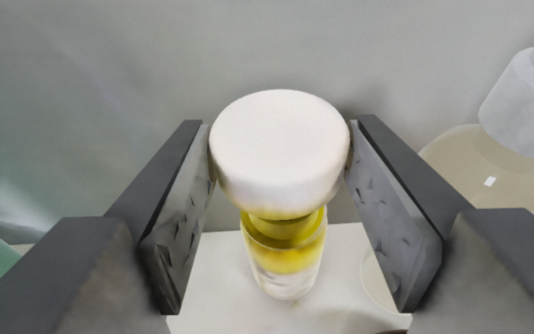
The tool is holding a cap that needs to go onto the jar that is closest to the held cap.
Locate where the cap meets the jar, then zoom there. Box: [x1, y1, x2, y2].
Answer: [130, 80, 370, 320]
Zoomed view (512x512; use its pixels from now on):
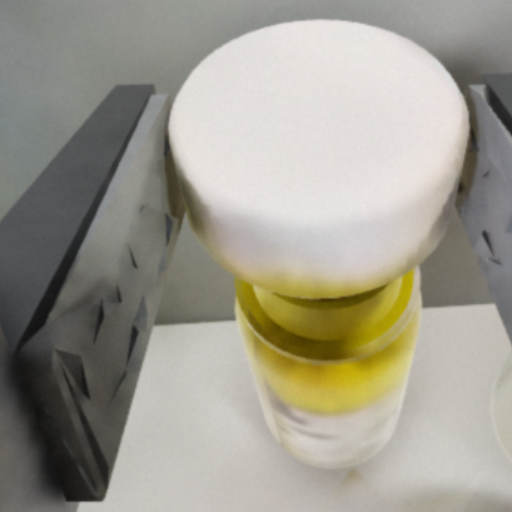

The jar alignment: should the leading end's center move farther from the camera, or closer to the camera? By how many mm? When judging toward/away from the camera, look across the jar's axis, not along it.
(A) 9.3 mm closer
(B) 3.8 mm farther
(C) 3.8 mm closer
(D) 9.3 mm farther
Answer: D

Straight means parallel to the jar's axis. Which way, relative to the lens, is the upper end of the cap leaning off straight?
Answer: Away from the lens

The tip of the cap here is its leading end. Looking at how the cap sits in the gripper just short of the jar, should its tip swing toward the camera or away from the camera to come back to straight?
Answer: Its tip should swing 2.3° away from the camera.

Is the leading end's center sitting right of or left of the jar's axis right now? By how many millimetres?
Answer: Left, 0.6 mm

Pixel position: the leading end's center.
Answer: (318, 189)

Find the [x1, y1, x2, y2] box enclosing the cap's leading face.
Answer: [186, 103, 452, 304]

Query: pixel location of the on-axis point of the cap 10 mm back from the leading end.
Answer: (317, 128)

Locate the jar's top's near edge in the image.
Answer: (328, 309)

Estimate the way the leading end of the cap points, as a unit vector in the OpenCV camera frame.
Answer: [0.04, 0.66, 0.75]

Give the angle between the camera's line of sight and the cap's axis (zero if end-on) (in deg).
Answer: 41.1 degrees

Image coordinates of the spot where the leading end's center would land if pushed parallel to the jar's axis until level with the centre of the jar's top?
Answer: (323, 288)
